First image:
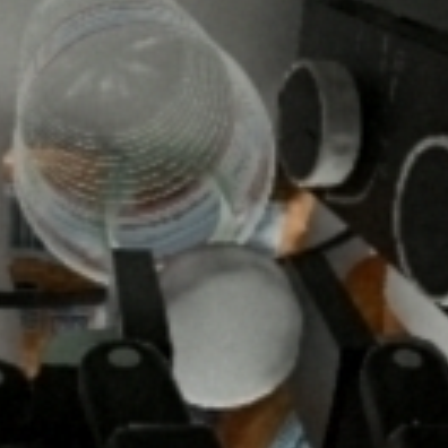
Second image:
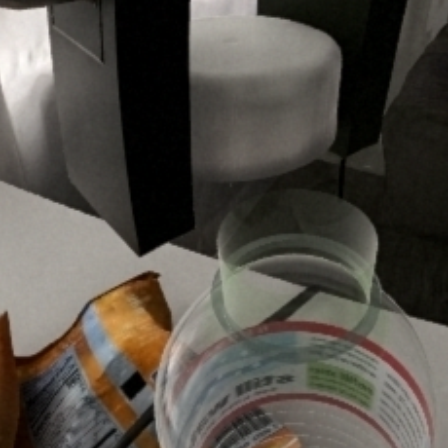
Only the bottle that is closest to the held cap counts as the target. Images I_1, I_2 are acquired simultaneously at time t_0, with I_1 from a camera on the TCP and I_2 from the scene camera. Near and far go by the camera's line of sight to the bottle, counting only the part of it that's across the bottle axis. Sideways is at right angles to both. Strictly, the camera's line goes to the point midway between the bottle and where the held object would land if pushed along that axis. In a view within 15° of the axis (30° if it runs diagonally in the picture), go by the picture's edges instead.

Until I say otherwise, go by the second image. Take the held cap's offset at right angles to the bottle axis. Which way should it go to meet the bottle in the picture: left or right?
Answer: Right
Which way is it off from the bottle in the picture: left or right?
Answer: Left
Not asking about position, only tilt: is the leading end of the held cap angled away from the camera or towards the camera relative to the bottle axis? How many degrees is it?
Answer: towards, 1°
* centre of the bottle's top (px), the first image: [165, 216]
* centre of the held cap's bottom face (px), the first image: [217, 312]
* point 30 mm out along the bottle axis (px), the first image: [188, 280]
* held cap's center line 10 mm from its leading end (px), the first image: [227, 340]
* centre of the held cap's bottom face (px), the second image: [231, 124]
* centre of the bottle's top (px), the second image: [296, 288]
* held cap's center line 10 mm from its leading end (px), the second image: [232, 49]
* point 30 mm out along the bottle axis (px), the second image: [301, 119]
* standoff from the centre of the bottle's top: 29 mm
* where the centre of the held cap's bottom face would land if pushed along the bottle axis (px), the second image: [241, 283]
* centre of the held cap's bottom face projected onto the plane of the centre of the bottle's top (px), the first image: [192, 247]
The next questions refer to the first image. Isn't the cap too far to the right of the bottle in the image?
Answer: Yes
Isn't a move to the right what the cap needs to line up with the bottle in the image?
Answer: No
